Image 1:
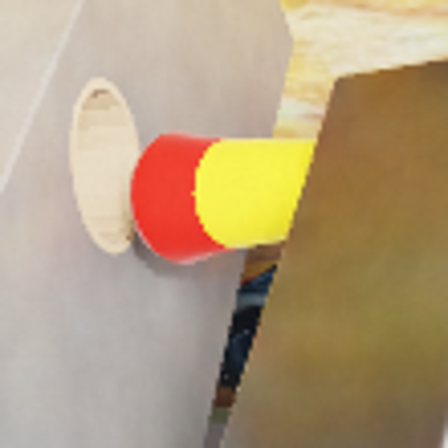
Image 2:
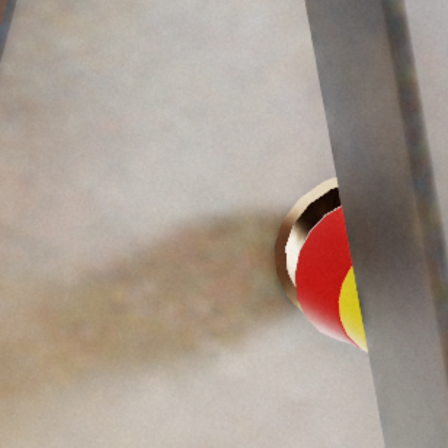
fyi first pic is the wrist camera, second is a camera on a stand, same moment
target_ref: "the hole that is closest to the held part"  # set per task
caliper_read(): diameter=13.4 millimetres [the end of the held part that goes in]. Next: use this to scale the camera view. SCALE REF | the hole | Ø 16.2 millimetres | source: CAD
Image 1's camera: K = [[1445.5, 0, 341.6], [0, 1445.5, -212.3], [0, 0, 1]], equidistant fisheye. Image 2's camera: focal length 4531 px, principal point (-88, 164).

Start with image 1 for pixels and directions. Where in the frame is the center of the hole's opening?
(108, 165)
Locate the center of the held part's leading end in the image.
(168, 198)
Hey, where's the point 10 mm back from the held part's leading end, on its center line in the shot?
(240, 193)
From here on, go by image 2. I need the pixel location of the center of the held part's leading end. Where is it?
(358, 263)
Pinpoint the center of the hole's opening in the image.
(377, 254)
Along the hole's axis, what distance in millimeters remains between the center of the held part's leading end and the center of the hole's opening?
6.4 mm
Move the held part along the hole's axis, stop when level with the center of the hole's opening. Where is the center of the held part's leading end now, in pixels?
(356, 223)
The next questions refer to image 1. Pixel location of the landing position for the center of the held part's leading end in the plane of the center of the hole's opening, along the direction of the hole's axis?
(111, 202)
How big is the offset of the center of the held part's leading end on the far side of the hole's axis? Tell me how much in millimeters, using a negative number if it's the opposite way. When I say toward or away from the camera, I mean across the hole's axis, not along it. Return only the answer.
-0.3
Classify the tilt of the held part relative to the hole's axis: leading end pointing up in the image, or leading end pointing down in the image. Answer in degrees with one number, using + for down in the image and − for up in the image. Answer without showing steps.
-1
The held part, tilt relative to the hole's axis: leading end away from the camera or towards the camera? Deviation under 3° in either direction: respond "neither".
away
